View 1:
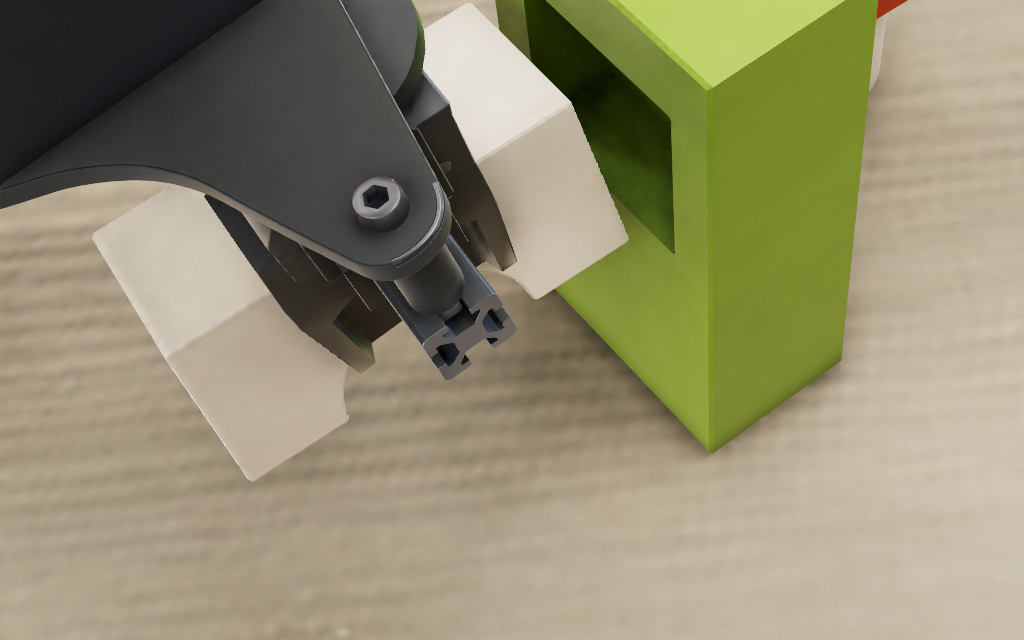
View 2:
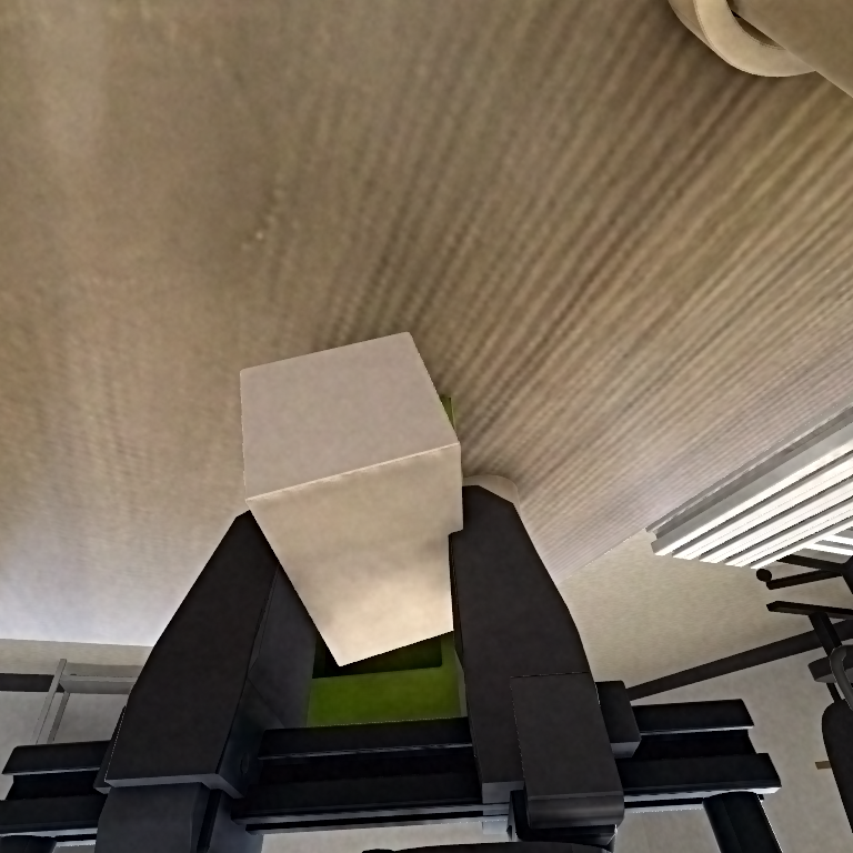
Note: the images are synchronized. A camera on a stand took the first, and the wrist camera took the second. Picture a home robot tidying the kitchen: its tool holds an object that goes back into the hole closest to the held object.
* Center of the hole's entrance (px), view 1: (599, 119)
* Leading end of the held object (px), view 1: (552, 119)
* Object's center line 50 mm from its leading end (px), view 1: (251, 309)
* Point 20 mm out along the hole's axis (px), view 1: (484, 194)
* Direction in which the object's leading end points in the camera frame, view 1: [0.83, -0.54, 0.13]
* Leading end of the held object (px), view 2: (390, 590)
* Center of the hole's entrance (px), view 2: (373, 604)
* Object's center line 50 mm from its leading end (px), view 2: (353, 456)
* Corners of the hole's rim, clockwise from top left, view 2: (315, 551), (434, 537), (442, 666), (304, 679)
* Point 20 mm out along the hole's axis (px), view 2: (351, 574)
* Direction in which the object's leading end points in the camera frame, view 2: [0.07, 0.69, 0.72]
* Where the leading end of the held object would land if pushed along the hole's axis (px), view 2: (393, 596)
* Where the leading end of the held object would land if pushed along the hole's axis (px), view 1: (577, 103)
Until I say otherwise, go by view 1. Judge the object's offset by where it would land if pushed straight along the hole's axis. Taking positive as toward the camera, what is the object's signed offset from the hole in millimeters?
-4 mm
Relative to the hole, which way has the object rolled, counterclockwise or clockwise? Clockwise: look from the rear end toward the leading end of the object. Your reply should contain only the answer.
Counterclockwise
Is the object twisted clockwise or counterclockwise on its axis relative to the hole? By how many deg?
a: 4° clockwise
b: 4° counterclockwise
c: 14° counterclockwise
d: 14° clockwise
c
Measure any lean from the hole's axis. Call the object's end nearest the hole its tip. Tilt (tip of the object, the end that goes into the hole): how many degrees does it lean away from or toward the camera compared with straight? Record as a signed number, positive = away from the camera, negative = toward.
-8°
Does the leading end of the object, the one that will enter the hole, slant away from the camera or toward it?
toward
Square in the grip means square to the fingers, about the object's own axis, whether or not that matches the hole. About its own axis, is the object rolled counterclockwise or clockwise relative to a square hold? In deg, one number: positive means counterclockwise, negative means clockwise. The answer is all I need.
14
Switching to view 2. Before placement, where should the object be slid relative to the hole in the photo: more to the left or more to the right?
It should be slid more to the left.
